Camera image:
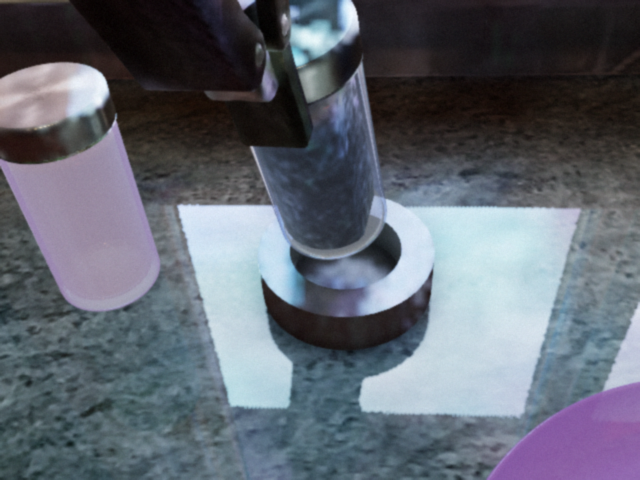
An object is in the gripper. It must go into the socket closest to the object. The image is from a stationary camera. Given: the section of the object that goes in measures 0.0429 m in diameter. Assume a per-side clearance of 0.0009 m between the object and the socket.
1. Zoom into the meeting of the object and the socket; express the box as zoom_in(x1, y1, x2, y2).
zoom_in(250, 60, 500, 310)
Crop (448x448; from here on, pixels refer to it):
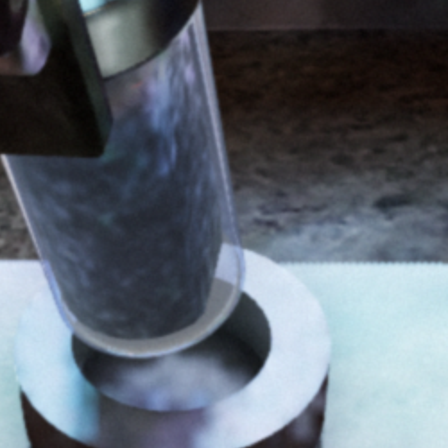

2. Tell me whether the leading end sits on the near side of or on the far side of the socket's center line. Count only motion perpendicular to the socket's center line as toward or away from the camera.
far side

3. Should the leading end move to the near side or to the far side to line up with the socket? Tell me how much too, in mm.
near side, 8 mm

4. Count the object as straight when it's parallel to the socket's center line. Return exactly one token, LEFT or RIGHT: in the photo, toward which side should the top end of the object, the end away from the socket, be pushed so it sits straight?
RIGHT

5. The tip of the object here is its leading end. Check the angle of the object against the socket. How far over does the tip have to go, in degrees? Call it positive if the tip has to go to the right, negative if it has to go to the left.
-8°

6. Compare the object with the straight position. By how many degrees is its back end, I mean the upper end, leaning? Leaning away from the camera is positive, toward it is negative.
-9°
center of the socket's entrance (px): (170, 336)
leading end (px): (151, 286)
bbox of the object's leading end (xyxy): [61, 217, 243, 362]
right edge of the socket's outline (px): (271, 332)
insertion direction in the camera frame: [0.05, 0.73, 0.69]
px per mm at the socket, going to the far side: 3.1
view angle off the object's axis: 40°
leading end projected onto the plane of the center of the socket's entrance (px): (152, 311)
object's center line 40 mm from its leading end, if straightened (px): (143, 138)
